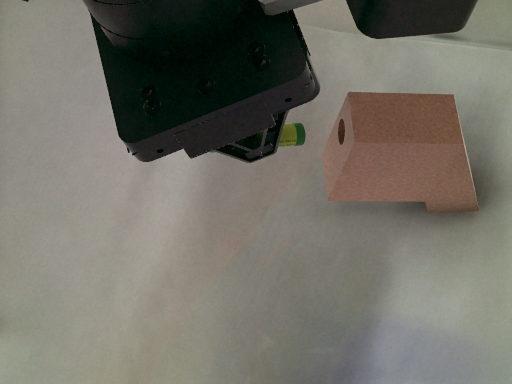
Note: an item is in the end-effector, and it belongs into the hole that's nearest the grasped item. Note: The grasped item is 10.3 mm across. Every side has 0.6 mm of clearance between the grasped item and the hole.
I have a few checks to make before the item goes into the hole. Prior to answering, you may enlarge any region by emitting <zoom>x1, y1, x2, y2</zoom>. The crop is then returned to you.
<zoom>280, 100, 380, 200</zoom>
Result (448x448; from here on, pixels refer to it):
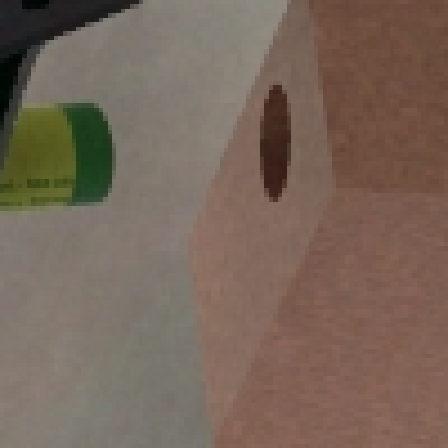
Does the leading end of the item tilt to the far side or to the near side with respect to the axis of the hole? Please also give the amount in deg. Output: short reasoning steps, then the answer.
Leading end at [106, 152]
10 mm back along its center line: [11, 159]
If it were straight, that would be at [6, 150]
The difference has a component of 3.5 px to the near side
At about 2.03 px/mm, that's 3.5 / 2.03 = 1.7 mm
Its tail end leans asin(1.7 / 10) = 10° that way, so its leading end points to the far side
So: 10° to the far side
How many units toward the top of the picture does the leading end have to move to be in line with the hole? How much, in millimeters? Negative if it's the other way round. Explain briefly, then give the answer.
Leading end at [106, 152], hole at [275, 142]
Gap along the axis ≈ 15.0 mm
Pushed straight in, it lands at [254, 154]
Its miss has a component of 12.6 px toward the bottom of the picture
Scale that way ≈ 10.26 px/mm
Offset = 12.6 / 10.26 = 1.2 mm
So: 1.2
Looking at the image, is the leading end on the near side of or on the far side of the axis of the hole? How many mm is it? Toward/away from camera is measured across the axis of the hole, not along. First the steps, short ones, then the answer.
Leading end at [106, 152], hole at [275, 142]
Gap along the axis ≈ 15.0 mm
Pushed straight in, it lands at [254, 154]
Its miss has a component of 20.2 px to the far side
Scale that way ≈ 2.62 px/mm
Offset = 20.2 / 2.62 = 7.7 mm
So: 7.7 mm to the far side
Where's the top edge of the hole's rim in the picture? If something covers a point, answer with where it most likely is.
[276, 83]
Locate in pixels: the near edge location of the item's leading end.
[126, 151]
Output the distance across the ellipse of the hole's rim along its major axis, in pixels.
117
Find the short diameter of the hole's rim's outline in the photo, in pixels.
30
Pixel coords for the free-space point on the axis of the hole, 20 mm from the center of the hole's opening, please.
[73, 138]
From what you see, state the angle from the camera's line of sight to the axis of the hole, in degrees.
75
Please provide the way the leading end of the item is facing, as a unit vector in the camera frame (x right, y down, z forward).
[0.94, -0.09, 0.33]
